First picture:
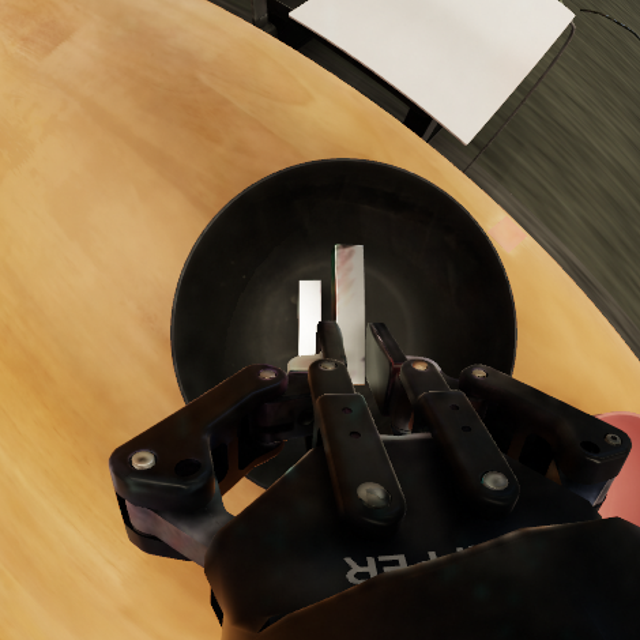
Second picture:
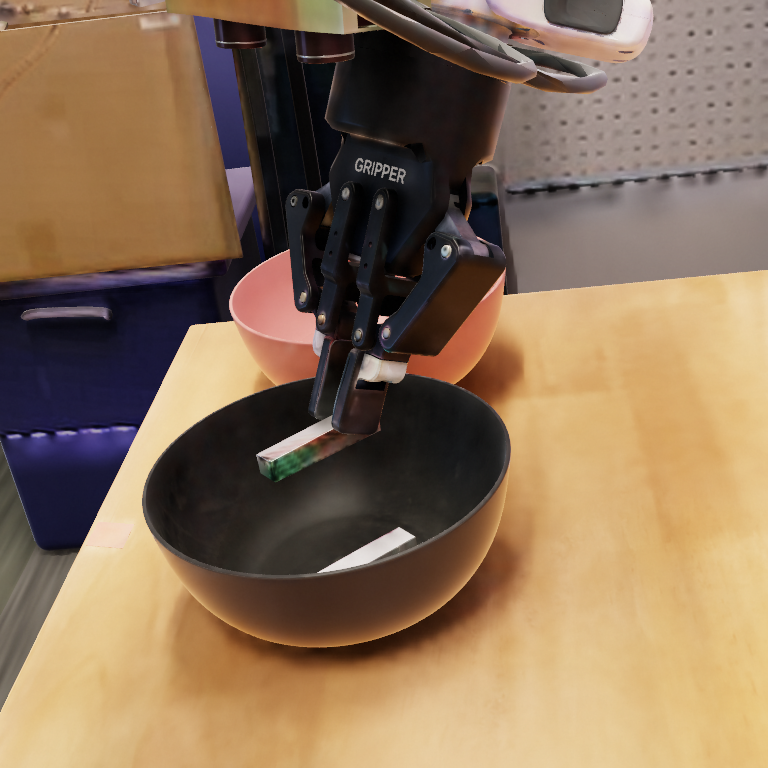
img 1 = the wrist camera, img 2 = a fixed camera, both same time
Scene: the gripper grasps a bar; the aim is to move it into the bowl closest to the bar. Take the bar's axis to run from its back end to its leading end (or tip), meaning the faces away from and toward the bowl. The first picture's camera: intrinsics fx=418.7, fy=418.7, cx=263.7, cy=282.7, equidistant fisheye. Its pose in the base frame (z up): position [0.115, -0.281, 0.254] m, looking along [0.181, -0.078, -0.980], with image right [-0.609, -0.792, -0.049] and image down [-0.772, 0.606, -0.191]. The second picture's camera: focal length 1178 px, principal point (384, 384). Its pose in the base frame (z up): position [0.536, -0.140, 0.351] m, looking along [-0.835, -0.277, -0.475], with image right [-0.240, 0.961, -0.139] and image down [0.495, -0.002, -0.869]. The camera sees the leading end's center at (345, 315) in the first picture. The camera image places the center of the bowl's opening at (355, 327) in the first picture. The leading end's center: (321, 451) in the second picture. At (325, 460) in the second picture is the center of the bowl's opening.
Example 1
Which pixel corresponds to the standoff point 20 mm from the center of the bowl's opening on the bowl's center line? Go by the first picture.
(363, 323)

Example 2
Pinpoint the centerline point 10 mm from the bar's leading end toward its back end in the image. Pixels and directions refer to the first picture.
(349, 313)

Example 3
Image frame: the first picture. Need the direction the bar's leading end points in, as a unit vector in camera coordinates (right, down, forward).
[0.02, 0.18, 0.98]

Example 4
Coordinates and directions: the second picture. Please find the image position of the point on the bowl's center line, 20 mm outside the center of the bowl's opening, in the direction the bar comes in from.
(318, 423)

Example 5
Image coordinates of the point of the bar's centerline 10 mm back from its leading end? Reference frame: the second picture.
(318, 432)

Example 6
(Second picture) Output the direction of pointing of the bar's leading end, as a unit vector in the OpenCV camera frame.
[0.15, 0.88, 0.44]

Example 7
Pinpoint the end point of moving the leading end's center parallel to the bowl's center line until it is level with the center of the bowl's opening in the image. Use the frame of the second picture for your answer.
(325, 469)

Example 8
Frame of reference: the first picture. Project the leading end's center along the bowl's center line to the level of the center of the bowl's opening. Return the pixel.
(342, 318)

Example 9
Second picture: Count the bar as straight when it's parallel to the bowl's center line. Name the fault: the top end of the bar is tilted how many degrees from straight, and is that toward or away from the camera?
2 degrees away from the camera

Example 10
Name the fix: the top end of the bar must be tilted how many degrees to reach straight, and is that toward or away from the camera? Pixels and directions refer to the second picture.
2 degrees toward the camera

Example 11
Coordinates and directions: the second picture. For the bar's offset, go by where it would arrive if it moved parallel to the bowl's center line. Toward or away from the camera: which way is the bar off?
Toward the camera

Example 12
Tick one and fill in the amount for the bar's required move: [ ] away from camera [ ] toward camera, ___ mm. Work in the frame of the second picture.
Away from camera, 7.2 mm
